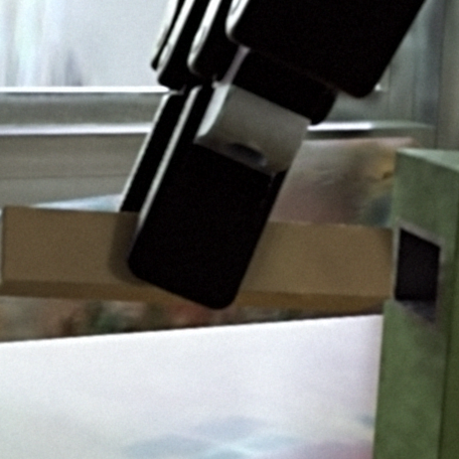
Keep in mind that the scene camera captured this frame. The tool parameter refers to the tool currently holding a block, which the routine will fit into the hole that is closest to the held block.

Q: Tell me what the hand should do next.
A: Turn the block 17.9° clockwise, as seen from its back end. Then guide it straight in.
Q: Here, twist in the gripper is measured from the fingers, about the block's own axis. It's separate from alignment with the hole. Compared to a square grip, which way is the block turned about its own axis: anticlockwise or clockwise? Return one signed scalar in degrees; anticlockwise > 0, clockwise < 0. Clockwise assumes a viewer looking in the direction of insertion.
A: +10.9
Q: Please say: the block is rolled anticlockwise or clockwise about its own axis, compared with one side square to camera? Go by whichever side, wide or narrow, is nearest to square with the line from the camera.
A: Anticlockwise
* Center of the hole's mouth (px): (416, 274)
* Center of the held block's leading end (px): (374, 271)
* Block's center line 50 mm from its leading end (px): (128, 258)
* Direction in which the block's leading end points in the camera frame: [0.96, 0.05, 0.26]
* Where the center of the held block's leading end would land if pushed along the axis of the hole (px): (417, 272)
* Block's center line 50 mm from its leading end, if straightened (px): (128, 265)
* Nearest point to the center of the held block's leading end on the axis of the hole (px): (374, 273)
